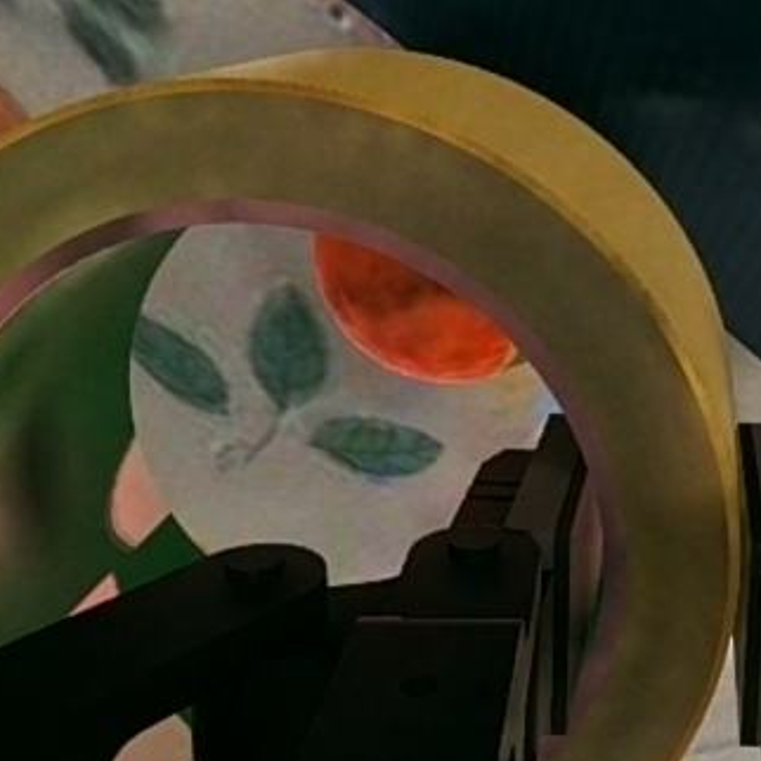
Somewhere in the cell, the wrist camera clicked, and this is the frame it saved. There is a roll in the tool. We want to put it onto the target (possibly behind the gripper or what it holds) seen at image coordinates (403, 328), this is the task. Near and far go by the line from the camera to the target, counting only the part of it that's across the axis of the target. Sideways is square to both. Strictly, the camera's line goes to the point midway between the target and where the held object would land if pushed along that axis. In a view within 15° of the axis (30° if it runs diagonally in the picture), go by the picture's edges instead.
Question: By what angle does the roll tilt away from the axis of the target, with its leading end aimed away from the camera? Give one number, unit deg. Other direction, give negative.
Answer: 24
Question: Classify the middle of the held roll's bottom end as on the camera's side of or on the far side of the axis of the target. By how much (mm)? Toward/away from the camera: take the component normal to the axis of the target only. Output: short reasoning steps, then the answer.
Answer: Leading end at (379, 405), target at (403, 328)
Gap along the axis ≈ 24.1 mm
Pushed straight on, it lands at (436, 305)
Its miss has a component of 36.5 px towards the camera
Scale that way ≈ 4.35 px/mm
Offset = 36.5 / 4.35 = 8.4 mm
Answer: Camera's side, 8.4 mm
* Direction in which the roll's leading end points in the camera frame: [0.04, -0.23, 0.97]
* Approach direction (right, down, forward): [0.20, -0.58, 0.79]
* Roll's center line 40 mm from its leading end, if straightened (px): (252, 627)
